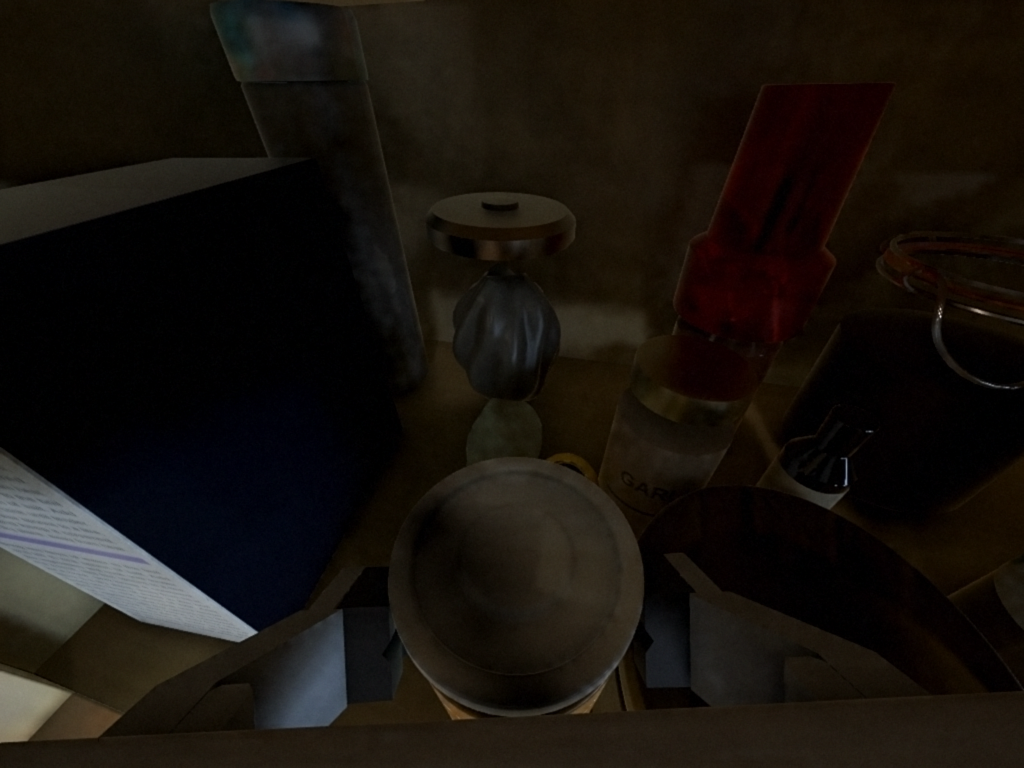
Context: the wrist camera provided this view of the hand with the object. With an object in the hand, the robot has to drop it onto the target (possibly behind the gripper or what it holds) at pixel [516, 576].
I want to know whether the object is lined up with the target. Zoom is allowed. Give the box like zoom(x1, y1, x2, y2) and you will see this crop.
zoom(280, 288, 760, 768)
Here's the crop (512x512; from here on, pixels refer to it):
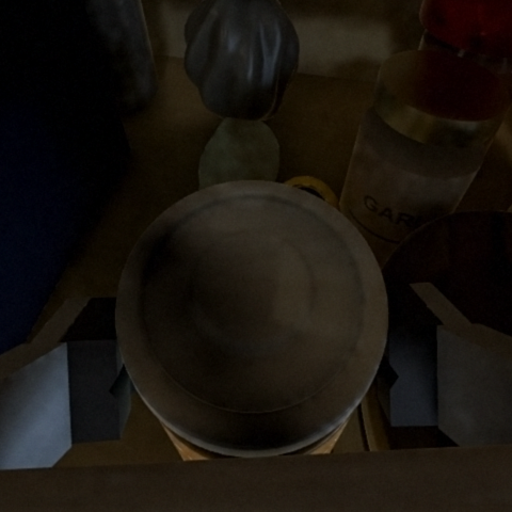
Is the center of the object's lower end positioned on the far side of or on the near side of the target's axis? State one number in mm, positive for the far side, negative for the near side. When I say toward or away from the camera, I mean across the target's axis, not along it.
0.2
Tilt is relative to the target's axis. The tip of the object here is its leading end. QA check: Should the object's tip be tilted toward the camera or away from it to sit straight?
The tip should be tilted 4° away from the camera.
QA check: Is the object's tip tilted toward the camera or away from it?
The tip is tilted 4° toward the camera.
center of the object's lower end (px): [251, 289]
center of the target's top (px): [252, 307]
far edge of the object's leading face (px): [249, 191]
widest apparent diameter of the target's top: 261 px
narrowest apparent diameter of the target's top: 240 px
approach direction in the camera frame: [0.02, 0.77, 0.63]
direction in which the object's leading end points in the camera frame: [0.01, 0.81, 0.58]
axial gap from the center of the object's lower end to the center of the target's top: 7.4 mm
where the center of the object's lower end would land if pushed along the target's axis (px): [251, 306]
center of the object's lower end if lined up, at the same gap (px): [252, 290]
